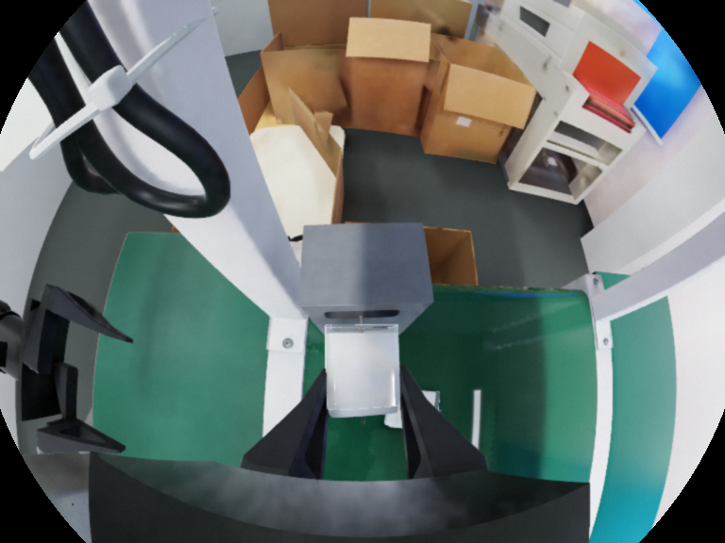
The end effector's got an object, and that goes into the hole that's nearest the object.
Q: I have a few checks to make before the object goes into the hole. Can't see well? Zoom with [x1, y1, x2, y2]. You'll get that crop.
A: [290, 290, 480, 480]
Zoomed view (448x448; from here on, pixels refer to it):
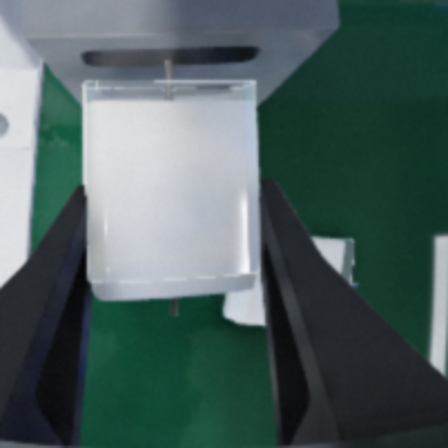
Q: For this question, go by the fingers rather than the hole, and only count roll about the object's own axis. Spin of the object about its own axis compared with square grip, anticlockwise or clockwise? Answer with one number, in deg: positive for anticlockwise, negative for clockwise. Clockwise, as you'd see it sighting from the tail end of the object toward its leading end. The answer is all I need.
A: -15
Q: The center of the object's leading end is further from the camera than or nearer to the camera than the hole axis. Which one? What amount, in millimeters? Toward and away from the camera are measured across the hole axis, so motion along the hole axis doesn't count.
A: Unclear from this view: somewhere between 7 mm nearer and 4 mm further. I'd look again from closer, or from another side.
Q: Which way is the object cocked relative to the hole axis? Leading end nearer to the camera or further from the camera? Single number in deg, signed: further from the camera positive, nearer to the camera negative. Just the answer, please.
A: -3
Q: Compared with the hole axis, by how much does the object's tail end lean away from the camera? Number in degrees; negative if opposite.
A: +3
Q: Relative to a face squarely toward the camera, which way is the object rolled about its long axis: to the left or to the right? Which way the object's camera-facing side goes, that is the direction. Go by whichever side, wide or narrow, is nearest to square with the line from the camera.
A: Right
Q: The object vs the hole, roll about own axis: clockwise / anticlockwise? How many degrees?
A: Clockwise, 12°
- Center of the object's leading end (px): (168, 59)
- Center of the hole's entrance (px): (170, 57)
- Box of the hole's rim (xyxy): [80, 46, 260, 66]
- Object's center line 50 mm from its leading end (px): (172, 261)
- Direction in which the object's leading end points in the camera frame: [-0.02, -0.95, 0.32]
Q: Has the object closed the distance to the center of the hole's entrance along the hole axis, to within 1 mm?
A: Yes
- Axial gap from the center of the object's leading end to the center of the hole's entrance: 0 mm
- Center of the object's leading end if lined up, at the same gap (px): (170, 58)
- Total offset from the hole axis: 2 mm
